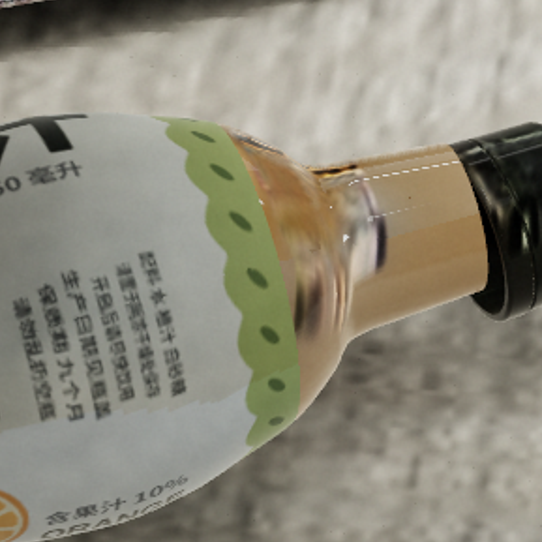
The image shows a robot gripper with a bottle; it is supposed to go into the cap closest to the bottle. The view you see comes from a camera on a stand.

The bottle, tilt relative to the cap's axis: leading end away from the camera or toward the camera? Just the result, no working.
Toward
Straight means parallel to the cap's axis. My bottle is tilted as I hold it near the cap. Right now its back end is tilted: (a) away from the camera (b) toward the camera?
a
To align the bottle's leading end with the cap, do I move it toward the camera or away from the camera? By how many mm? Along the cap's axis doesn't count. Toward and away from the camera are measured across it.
Away, 6.2 mm
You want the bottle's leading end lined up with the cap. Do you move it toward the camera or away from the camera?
Away
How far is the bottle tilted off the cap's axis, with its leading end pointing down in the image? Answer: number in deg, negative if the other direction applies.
4
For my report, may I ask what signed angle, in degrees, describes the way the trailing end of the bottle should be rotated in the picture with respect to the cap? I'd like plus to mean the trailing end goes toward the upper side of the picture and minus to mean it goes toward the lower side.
-4°
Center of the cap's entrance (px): (468, 235)
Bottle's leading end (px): (461, 216)
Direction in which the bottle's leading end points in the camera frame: [0.94, -0.26, 0.24]
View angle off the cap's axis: 73°
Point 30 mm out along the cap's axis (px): (309, 293)
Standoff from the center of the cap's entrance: 2.0 mm
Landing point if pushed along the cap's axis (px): (472, 212)
